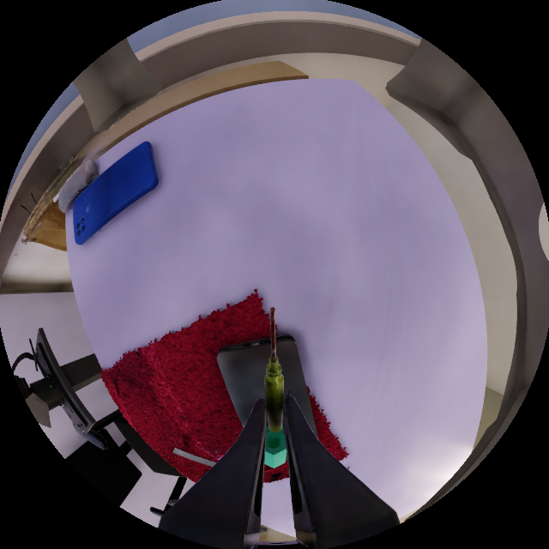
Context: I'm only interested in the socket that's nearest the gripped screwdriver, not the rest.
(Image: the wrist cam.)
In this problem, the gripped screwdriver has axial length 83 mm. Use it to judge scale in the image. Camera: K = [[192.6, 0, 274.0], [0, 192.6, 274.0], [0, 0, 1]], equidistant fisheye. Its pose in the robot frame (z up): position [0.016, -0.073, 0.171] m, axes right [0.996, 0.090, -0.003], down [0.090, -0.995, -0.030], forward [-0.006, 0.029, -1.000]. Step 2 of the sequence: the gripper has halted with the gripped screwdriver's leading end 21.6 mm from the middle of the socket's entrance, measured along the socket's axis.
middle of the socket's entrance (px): (273, 442)
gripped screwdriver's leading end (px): (275, 427)
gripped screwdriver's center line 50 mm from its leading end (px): (273, 373)
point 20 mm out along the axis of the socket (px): (272, 431)
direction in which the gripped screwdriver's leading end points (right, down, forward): [0.02, 0.96, 0.27]
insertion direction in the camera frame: [0.01, 0.94, 0.33]
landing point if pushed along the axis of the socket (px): (275, 439)
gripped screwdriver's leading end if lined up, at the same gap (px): (272, 430)
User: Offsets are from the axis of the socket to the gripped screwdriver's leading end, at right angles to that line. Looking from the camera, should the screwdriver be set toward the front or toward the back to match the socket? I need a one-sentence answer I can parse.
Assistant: It should be set toward the front.
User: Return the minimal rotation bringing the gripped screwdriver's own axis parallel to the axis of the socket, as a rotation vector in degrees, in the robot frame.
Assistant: [4, 1, -1]
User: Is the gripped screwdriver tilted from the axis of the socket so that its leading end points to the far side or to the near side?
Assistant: near side
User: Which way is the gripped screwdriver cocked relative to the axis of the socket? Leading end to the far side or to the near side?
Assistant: near side
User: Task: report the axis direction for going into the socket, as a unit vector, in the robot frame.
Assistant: [0.09, -0.93, -0.36]
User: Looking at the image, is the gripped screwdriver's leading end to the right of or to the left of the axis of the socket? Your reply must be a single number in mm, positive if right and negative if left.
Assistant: +2
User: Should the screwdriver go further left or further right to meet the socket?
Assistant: left
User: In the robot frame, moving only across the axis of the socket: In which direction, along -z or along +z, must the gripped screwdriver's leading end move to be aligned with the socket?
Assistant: +z
